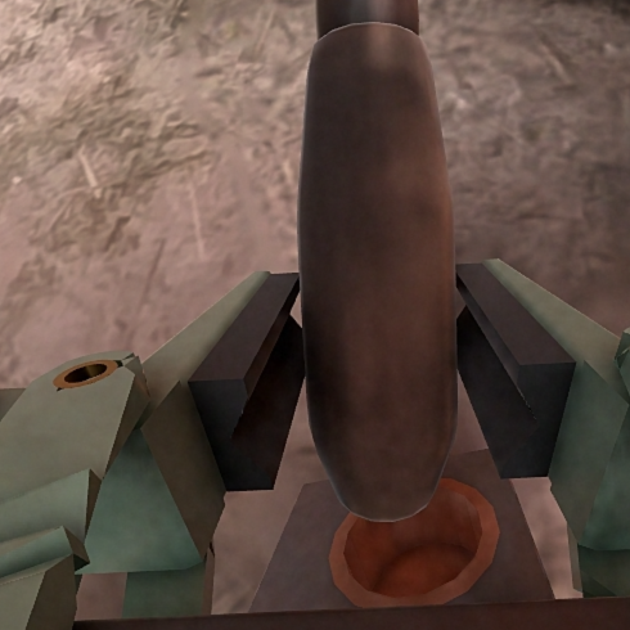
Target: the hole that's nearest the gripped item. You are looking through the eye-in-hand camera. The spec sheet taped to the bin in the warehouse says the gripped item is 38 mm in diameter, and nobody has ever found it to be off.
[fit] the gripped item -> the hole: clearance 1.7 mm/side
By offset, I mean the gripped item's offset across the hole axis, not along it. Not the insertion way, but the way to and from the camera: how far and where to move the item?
0.9 mm closer to the camera
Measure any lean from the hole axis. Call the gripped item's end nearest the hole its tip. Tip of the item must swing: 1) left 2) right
2
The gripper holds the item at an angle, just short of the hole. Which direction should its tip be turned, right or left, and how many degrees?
Right, 14 degrees
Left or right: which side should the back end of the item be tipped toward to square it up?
Left
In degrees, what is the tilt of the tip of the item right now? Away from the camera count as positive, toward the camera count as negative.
+4°
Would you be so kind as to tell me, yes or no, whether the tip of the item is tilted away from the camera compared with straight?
Yes
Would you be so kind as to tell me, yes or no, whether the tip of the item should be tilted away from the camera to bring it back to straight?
No
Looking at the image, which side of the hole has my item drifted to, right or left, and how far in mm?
Left, 3.0 mm
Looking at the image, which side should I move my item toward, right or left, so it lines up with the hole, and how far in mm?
Right, 3.0 mm
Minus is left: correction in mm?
3.0 mm
